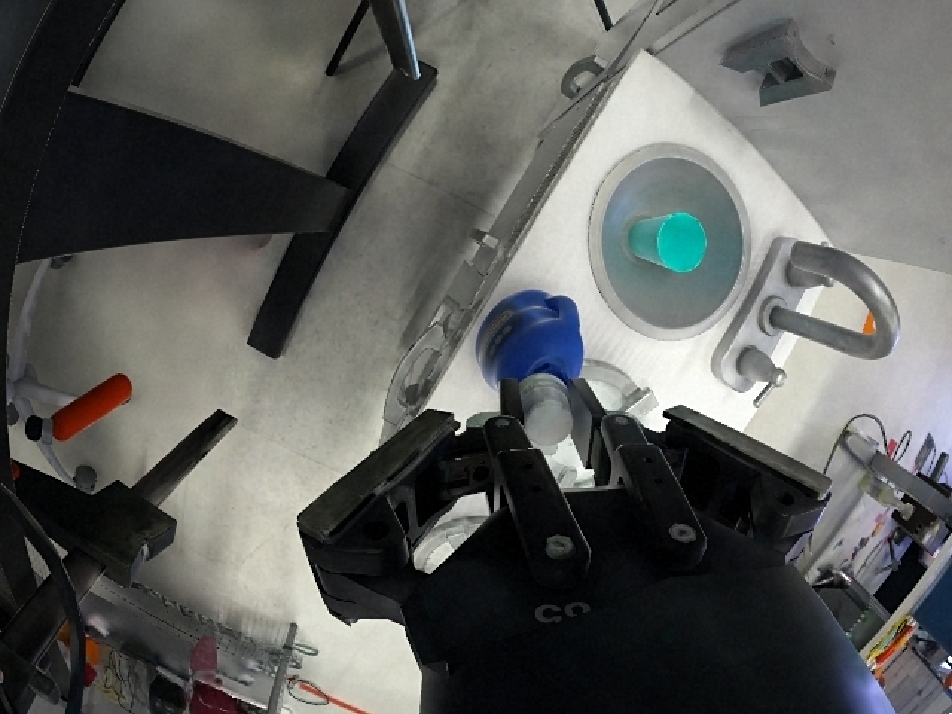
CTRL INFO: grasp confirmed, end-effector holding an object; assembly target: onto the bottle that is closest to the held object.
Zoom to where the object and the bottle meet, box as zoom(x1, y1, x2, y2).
zoom(460, 300, 620, 460)
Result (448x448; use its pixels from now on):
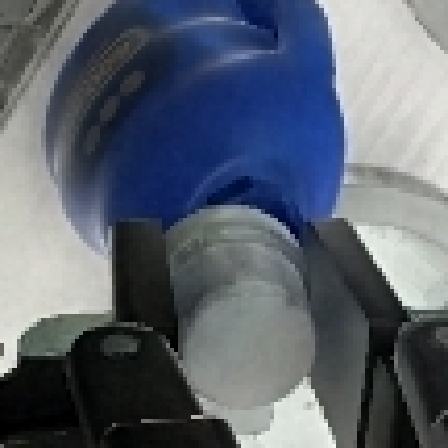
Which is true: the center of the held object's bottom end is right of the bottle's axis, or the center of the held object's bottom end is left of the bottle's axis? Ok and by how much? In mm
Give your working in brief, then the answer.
Leading end at (224, 278), bottle at (256, 238)
Gap along the axis ≈ 31.3 mm
Pushed straight on, it lands at (183, 209)
Its miss has a component of 75.2 px left
Scale that way ≈ 5.39 px/mm
Offset = 75.2 / 5.39 = 14.0 mm
So: 14.0 mm left
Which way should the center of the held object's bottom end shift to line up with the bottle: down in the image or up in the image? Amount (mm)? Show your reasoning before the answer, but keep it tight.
Leading end at (224, 278), bottle at (256, 238)
Gap along the axis ≈ 31.3 mm
Pushed straight on, it lands at (183, 209)
Its miss has a component of 32.1 px up in the image
Scale that way ≈ 5.28 px/mm
Offset = 32.1 / 5.28 = 6.1 mm
So: 6.1 mm down
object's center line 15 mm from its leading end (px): (240, 323)
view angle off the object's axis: 26°
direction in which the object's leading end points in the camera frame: [-0.01, -0.32, 0.95]
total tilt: 5°
